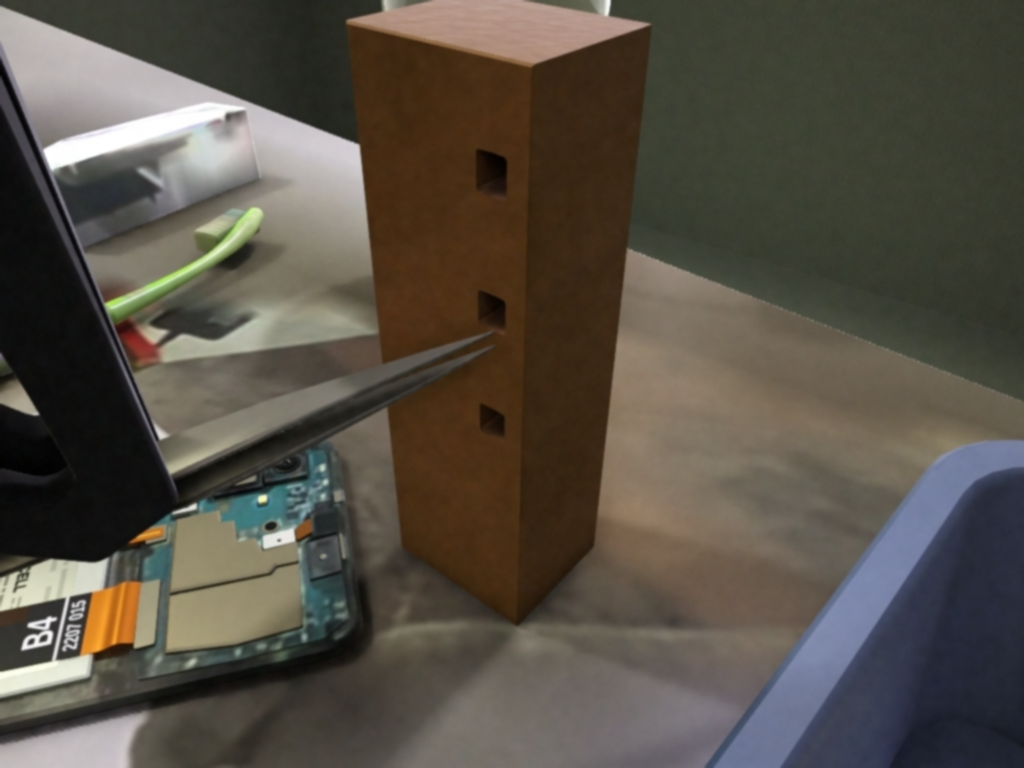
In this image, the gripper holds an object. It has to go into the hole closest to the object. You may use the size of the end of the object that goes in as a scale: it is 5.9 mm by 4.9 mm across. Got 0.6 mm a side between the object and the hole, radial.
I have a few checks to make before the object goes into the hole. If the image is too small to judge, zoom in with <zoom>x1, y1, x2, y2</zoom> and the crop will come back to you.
<zoom>370, 240, 560, 430</zoom>
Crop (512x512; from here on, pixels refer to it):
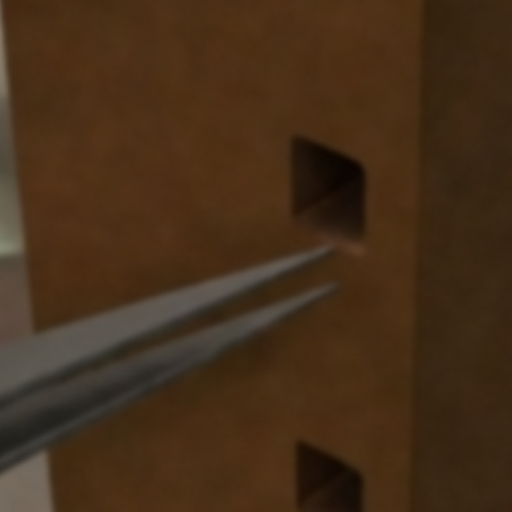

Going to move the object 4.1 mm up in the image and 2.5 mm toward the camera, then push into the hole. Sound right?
Not yet. Tilt the object's tail end 10 degrees down in the image and 21 degrees toward the camera, pivoting on its leading end. Then make that move, and guide it straight in.
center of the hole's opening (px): (327, 196)
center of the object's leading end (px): (335, 267)
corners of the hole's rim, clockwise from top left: (290, 131), (365, 163), (364, 260), (292, 226)
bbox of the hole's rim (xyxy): [290, 131, 365, 260]
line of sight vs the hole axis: 50 degrees
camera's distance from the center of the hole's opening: 13.5 cm
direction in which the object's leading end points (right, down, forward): [0.87, -0.38, 0.32]
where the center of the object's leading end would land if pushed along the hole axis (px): (341, 263)
